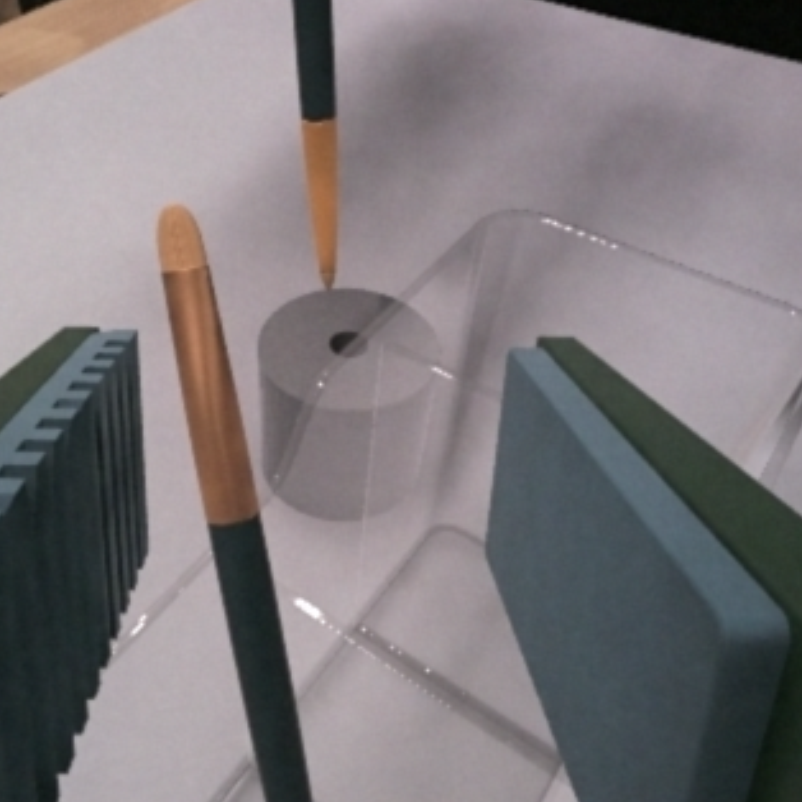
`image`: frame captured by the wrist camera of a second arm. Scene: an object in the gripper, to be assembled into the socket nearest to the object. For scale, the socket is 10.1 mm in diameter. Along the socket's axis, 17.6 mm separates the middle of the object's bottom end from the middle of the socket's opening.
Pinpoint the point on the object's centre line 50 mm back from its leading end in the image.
(316, 76)
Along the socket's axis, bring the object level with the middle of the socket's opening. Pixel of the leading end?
(325, 347)
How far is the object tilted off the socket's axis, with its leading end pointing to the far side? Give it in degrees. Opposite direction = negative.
-6
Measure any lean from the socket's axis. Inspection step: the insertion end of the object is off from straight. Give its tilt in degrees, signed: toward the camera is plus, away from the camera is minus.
6°
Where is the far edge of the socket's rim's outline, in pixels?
(349, 331)
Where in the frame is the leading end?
(328, 292)
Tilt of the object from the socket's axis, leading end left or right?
Right
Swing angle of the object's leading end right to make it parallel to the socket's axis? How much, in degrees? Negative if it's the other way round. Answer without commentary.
-6
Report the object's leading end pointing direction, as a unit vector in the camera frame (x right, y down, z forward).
[0.09, 0.75, 0.65]
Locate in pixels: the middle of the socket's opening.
(348, 344)
